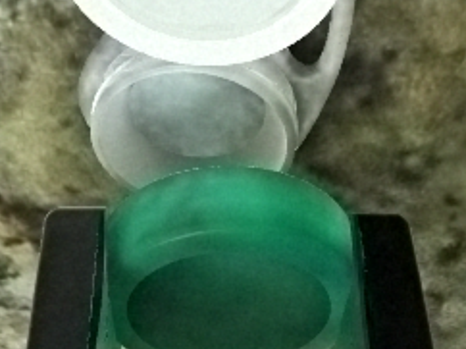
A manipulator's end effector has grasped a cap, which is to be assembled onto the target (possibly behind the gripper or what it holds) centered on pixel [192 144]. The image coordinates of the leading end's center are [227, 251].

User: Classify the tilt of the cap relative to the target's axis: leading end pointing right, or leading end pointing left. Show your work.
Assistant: Leading end at [227, 251]
10 mm back along its center line: [228, 320]
If it were straight, that would be at [221, 321]
The difference has a component of 7.0 px right
At about 8.75 px/mm, that's 7.0 / 8.75 = 0.8 mm
Its tail end leans asin(0.8 / 10) = 5° that way, so its leading end points left
Answer: left
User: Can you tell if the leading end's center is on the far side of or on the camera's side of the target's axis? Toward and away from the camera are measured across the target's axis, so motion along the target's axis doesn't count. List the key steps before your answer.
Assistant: Leading end at [227, 251], target at [192, 144]
Gap along the axis ≈ 14.4 mm
Pushed straight on, it lands at [234, 163]
Its miss has a component of 14.5 px away from the camera
Scale that way ≈ 5.25 px/mm
Offset = 14.5 / 5.25 = 2.8 mm
Answer: far side
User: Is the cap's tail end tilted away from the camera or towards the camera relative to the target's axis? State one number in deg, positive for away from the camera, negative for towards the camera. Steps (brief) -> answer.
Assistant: Leading end at [227, 251]
10 mm back along its center line: [228, 320]
If it were straight, that would be at [221, 321]
The difference has a component of 0.7 px towards the camera
At about 4.68 px/mm, that's 0.7 / 4.68 = 0.1 mm
Its tail end leans asin(0.1 / 10) = 1° that way, so its leading end points away from the camera
Answer: -1
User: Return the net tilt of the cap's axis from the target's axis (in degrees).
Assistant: 5°
